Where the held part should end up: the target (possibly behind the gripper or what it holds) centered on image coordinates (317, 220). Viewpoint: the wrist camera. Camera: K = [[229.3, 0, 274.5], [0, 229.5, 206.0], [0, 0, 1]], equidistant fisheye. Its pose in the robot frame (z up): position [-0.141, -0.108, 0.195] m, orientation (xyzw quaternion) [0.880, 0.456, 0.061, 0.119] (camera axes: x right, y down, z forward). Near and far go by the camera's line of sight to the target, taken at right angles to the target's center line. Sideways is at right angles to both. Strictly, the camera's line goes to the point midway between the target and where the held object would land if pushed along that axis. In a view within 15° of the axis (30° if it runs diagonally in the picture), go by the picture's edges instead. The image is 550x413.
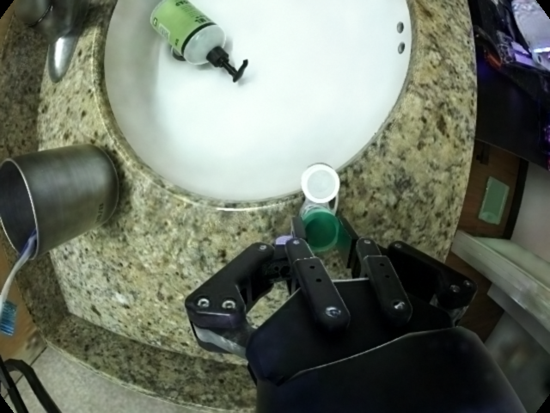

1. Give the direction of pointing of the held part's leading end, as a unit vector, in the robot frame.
[0.00, 0.00, -1.00]
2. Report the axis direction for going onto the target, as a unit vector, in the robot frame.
[0.00, 0.00, -1.00]
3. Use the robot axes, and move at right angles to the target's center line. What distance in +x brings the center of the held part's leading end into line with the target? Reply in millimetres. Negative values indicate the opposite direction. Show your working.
Move right ≈ 2.2 mm, along [0.11, 0.99, 0.00]
Move away from the camera ≈ 1.6 mm, along [0.99, -0.11, 0.00]
x: 2.2 × 0.11 + 1.6 × 0.99 = 1.8 mm
=> +1.8
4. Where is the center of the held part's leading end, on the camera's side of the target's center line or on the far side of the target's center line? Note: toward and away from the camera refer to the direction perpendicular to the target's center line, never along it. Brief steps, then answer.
Leading end at [318, 228], target at [317, 220]
Gap along the axis ≈ 20.2 mm
Pushed straight on, it lands at [314, 219]
Its miss has a component of 1.8 px towards the camera
Scale that way ≈ 1.11 px/mm
Offset = 1.8 / 1.11 = 1.6 mm
=> Camera's side
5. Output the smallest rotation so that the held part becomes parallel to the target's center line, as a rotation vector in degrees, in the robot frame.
[0, 0, 0]
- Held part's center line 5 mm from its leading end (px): [319, 230]
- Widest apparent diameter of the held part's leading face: 41 px
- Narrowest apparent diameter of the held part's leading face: 37 px
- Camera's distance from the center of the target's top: 19.4 cm
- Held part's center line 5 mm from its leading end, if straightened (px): [319, 230]
